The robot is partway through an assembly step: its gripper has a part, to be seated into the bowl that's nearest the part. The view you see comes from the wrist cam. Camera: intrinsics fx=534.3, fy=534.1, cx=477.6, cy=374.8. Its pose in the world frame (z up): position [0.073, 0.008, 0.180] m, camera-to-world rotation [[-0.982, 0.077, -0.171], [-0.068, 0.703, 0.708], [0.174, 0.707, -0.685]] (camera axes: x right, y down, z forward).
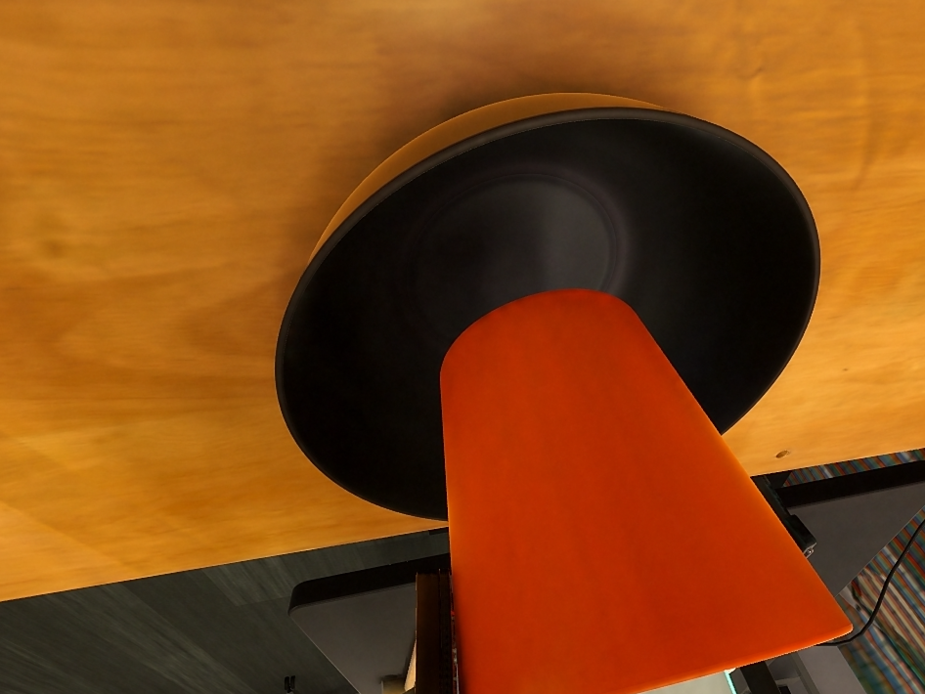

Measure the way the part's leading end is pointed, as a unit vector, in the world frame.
[0.06, -0.21, -0.98]
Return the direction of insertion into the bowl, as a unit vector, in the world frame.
[0.00, 0.00, -1.00]
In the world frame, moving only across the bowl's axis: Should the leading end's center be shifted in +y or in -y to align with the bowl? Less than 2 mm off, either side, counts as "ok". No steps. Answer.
+y
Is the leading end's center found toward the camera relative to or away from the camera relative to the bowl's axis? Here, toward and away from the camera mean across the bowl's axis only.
toward
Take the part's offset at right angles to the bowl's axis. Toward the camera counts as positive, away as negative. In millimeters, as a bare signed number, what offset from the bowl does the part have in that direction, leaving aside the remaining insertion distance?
25.5
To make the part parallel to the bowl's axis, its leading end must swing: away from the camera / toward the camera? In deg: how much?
away, 12.6°
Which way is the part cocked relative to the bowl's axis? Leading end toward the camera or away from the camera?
toward
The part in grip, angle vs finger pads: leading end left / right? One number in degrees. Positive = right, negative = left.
-7.6
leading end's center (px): (536, 349)
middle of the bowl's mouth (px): (554, 386)
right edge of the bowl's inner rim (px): (813, 292)
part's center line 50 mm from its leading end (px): (594, 521)
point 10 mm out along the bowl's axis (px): (563, 409)
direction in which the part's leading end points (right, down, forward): [-0.22, -0.83, 0.51]
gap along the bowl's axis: 6.3 mm
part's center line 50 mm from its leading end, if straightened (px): (593, 503)
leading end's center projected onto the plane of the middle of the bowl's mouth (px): (531, 335)
